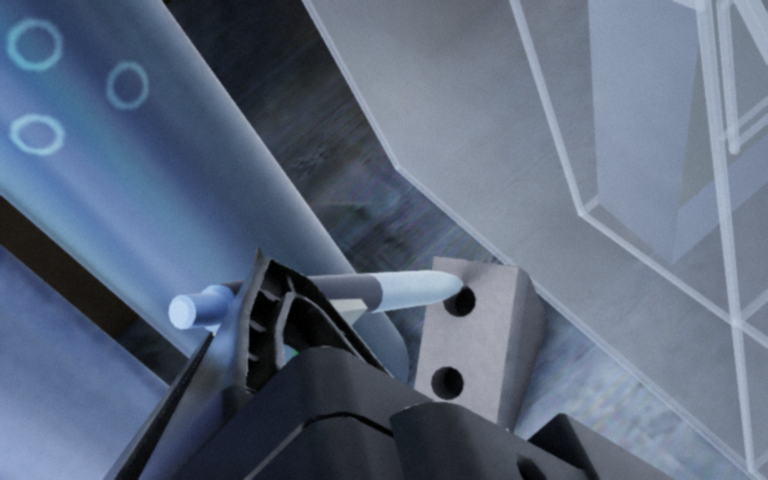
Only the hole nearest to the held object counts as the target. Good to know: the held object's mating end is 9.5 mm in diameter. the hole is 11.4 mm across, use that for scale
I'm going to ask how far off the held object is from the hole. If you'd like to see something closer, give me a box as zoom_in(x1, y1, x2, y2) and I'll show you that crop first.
zoom_in(400, 240, 510, 350)
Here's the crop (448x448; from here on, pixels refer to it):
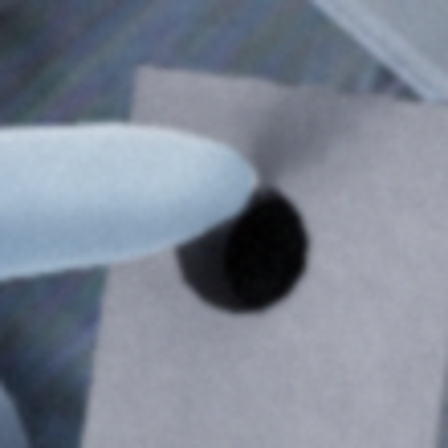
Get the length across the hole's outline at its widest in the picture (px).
135 px
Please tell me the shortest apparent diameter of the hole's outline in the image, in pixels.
130 px
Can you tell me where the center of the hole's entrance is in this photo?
[241, 246]
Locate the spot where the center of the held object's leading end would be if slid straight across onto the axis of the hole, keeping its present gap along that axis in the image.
[239, 246]
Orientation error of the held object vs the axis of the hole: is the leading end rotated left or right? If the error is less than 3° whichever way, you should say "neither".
Right
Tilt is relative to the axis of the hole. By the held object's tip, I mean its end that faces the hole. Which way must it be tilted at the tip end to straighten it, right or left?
left
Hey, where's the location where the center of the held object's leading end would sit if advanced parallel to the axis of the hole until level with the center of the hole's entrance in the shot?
[245, 180]
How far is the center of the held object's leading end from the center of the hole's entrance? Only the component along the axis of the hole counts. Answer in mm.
Unclear from nearly end-on: roughly 0 to 25 mm. A look from the side would help.
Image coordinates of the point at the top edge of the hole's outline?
[240, 179]
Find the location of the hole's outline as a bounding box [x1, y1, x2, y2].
[176, 179, 308, 313]
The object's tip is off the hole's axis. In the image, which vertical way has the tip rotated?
Up
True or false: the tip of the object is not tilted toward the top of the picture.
False
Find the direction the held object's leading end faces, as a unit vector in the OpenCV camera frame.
[0.43, 0.02, 0.90]
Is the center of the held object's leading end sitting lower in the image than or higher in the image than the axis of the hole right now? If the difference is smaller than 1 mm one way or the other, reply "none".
Higher
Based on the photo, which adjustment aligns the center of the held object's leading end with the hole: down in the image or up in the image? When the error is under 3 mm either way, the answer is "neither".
Down
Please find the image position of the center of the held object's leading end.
[243, 179]
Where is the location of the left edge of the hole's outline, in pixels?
[175, 247]
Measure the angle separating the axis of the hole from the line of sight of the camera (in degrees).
11.1°
